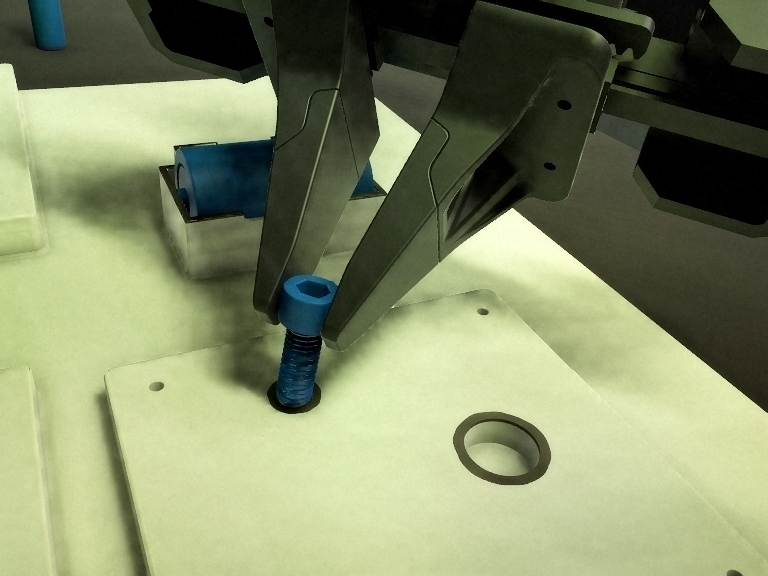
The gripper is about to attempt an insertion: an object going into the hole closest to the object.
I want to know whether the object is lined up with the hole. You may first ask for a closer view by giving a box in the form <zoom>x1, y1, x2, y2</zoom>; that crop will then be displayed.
<zoom>210, 280, 410, 480</zoom>
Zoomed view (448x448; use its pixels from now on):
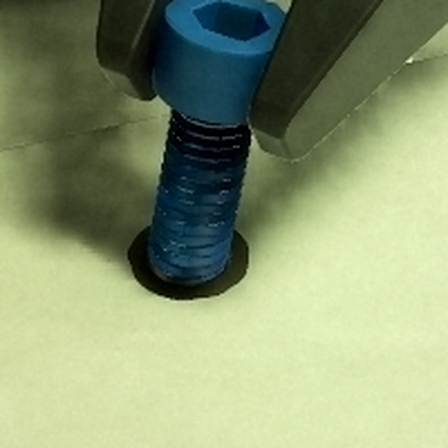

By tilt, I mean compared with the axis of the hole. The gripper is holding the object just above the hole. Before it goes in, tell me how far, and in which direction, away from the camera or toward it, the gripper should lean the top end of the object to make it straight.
7 degrees, toward the camera

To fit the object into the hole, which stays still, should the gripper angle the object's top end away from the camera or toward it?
Angle the top end 7 degrees toward the camera.

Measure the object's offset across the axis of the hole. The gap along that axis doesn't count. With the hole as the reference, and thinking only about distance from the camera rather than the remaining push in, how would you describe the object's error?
Closer to the camera than the target

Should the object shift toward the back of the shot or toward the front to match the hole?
Toward the back

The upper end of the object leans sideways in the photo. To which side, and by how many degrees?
Right, 8°

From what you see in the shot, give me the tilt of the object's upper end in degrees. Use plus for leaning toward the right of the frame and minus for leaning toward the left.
8°
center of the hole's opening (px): (189, 255)
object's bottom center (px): (186, 259)
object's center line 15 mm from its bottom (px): (209, 136)
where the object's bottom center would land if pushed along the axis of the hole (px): (186, 273)
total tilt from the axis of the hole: 10 deg
